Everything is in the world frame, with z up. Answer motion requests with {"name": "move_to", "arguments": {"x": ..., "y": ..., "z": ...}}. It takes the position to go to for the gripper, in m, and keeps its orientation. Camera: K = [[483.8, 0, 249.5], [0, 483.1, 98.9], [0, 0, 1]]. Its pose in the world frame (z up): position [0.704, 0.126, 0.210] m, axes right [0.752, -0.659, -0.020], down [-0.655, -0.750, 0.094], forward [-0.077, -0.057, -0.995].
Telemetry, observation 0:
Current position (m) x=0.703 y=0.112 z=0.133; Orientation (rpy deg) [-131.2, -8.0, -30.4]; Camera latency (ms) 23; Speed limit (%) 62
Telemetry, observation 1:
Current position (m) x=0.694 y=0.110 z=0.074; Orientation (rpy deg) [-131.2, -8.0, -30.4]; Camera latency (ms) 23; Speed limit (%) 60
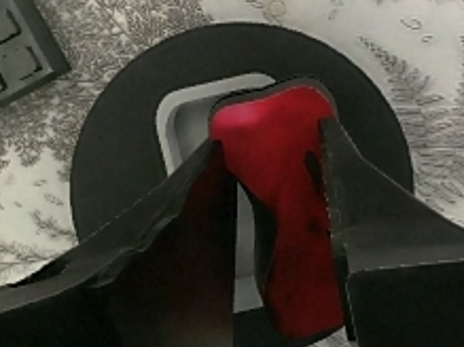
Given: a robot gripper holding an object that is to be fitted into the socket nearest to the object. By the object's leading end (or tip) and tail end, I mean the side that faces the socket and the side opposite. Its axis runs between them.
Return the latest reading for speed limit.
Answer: 60%

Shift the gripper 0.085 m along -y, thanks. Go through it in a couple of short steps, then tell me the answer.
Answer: Now at x=0.694 y=0.110 z=0.074
Move by x=0.000 y=-0.085 z=0.000
x: 0.694 + 0.000 = 0.694
y: 0.110 - 0.085 = 0.025
z: 0.074 + 0.000 = 0.074
Answer: {"name": "move_to", "arguments": {"x": 0.694, "y": 0.025, "z": 0.074}}

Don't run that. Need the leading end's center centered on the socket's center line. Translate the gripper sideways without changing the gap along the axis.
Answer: {"name": "move_to", "arguments": {"x": 0.676, "y": 0.117, "z": 0.074}}
